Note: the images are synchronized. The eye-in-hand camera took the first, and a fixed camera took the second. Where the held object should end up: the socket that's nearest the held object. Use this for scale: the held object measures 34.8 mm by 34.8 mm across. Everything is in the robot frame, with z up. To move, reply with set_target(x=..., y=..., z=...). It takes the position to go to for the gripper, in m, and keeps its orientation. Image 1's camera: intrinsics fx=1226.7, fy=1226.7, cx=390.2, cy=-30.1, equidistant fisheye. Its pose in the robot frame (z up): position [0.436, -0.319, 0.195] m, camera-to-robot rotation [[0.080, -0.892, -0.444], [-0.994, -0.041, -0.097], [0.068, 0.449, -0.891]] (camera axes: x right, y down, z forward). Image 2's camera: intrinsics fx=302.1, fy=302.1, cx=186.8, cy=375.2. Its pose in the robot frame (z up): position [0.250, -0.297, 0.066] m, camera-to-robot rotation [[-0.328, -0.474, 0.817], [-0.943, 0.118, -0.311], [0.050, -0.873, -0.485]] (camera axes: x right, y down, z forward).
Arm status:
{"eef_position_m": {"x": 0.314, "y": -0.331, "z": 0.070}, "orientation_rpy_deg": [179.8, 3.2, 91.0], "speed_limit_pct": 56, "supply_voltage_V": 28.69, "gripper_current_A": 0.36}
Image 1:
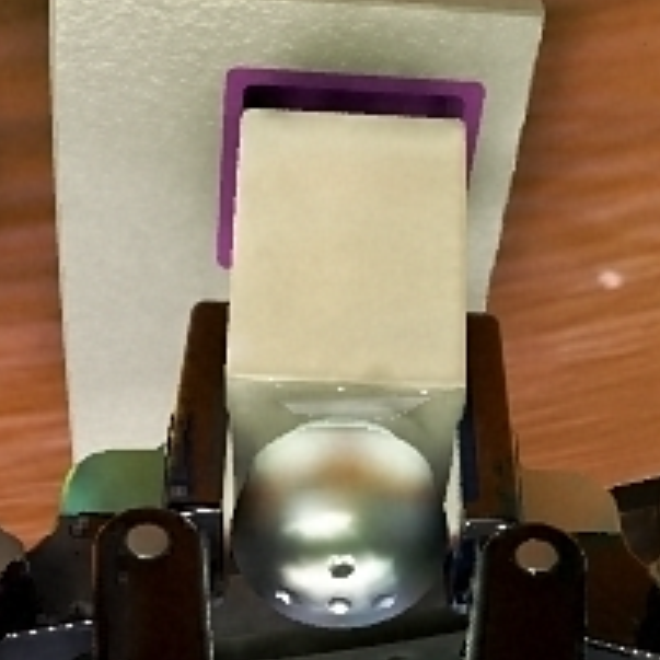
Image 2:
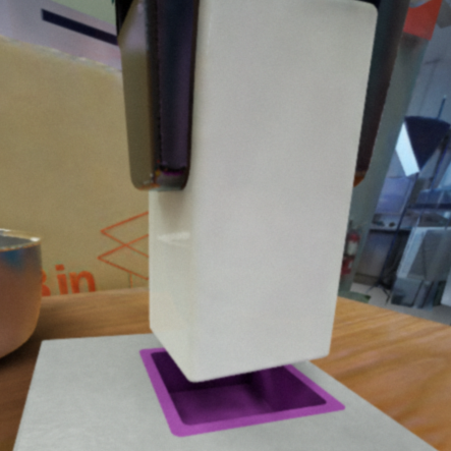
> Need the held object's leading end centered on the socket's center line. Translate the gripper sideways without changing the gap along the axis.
set_target(x=0.312, y=-0.331, z=0.070)

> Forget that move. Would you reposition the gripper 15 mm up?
set_target(x=0.314, y=-0.331, z=0.085)
